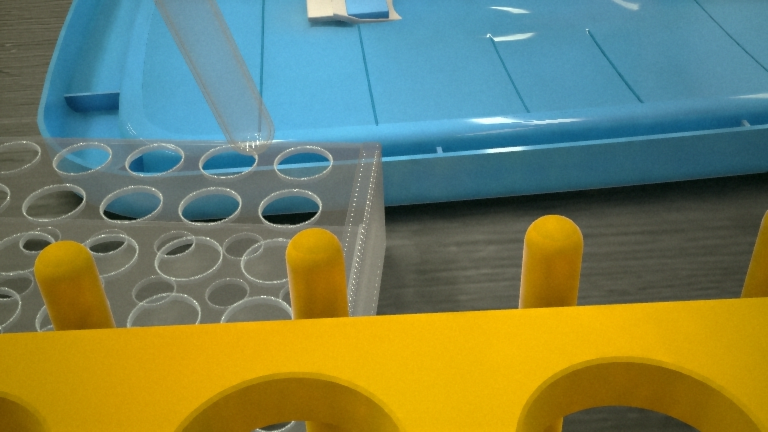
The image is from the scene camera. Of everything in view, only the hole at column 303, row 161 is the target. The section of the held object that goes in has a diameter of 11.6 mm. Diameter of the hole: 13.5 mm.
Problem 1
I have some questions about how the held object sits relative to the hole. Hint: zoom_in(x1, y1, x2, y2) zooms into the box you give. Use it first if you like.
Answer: zoom_in(100, 0, 370, 270)
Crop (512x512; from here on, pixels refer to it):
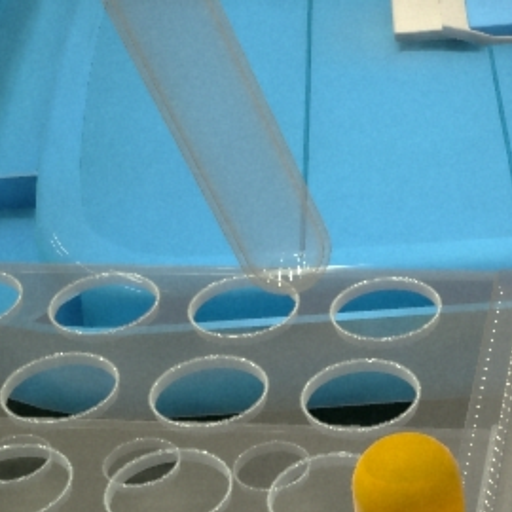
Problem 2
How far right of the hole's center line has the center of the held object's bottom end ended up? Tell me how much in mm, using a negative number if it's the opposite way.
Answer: -10.2
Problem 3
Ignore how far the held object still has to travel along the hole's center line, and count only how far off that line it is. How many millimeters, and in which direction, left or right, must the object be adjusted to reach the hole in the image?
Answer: 10.2 mm, right
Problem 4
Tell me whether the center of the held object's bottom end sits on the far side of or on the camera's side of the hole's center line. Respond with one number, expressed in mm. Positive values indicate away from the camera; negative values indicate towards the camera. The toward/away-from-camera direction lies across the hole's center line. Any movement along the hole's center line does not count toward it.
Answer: -1.5
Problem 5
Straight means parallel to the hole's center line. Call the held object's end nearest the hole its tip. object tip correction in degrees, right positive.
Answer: -16
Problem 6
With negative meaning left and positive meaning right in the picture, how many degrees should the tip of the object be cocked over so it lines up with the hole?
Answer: -16°
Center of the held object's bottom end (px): (302, 284)
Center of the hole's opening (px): (385, 307)
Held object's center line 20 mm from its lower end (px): (237, 153)
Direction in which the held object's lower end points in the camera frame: [0.31, 0.74, 0.60]
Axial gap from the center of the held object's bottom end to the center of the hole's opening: 5.9 mm
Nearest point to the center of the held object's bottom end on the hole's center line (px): (381, 268)
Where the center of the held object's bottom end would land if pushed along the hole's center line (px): (308, 323)
